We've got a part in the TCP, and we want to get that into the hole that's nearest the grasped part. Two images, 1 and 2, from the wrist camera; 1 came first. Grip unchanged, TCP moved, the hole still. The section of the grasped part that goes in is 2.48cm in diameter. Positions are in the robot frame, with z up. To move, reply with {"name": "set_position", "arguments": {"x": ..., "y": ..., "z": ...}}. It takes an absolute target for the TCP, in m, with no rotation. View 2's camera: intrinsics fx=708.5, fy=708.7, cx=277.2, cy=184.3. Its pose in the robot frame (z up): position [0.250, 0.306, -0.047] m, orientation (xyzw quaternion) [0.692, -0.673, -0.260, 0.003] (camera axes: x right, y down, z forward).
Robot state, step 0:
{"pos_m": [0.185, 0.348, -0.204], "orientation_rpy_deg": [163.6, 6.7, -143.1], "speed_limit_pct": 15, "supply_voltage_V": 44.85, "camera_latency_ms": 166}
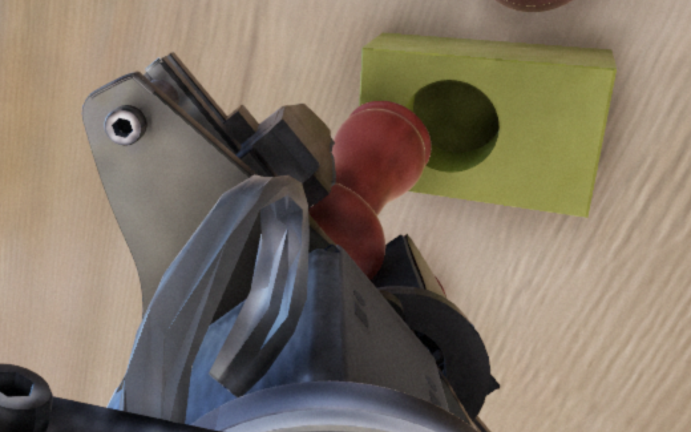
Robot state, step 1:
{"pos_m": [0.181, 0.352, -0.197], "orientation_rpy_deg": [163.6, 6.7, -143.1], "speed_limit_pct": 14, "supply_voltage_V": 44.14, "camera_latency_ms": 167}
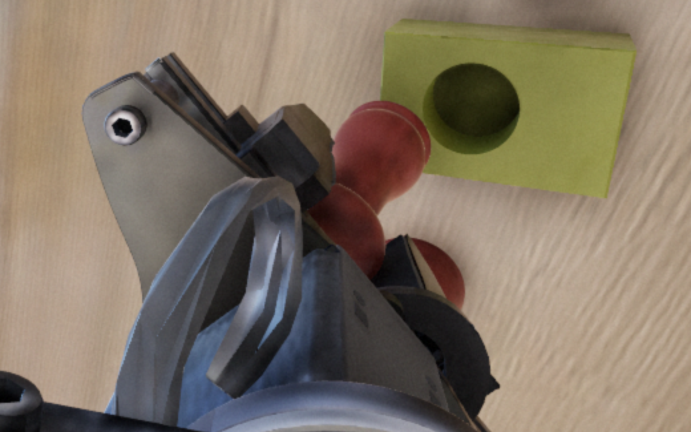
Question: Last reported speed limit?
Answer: 14%
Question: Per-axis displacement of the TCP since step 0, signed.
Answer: [-0.004, 0.004, 0.007]
